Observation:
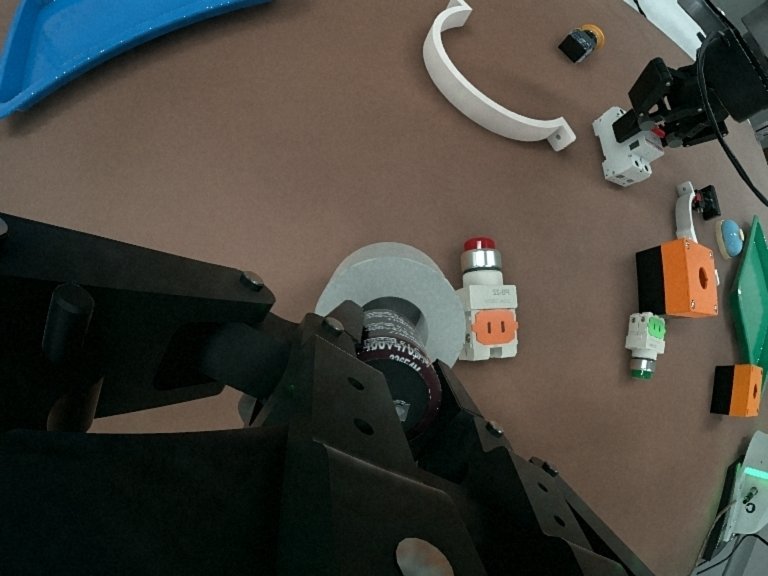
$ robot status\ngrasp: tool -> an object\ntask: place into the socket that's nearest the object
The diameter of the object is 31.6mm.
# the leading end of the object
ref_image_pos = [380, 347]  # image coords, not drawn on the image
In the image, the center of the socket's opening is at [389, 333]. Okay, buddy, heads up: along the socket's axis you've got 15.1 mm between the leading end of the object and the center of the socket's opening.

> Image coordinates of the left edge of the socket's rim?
[350, 334]

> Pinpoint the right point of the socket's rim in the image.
[428, 333]

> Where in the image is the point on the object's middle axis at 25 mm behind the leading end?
[381, 371]

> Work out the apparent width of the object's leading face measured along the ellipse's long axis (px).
80 px

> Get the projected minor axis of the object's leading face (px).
76 px

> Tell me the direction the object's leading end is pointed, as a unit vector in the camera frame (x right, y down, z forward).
[-0.02, -0.14, 0.99]

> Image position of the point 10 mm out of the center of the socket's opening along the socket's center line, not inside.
[389, 343]

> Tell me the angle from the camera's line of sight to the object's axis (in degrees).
18.2°

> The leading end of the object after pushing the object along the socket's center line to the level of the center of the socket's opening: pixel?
[380, 332]

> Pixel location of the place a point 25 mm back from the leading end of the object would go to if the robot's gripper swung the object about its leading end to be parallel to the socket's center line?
[380, 380]

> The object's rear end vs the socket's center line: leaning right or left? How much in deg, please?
Right, 1.4°

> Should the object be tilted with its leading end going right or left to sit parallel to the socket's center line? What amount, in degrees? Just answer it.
Right, 1.4°

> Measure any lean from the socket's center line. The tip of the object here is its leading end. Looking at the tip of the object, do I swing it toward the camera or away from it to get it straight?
Toward

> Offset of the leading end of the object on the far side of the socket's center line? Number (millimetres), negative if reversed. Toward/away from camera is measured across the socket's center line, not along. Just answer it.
-0.7

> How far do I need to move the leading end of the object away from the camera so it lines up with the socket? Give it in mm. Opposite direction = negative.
0.7

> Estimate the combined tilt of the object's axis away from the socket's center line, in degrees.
7.6°
